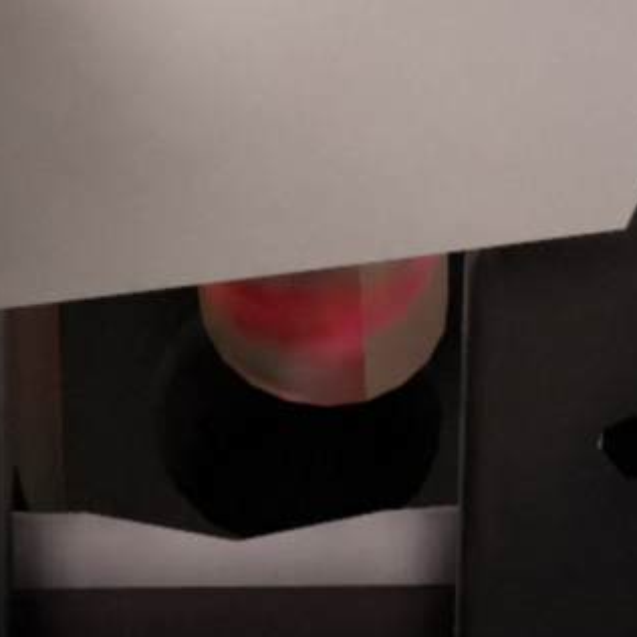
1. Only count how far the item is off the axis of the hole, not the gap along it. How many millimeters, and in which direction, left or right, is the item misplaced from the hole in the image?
3.5 mm, right

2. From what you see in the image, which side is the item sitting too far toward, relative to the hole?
The right

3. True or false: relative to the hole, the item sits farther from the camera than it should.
True

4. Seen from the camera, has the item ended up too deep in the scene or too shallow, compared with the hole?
Too deep

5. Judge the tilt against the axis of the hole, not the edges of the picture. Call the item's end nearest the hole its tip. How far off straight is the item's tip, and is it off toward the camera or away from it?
7°, toward the camera
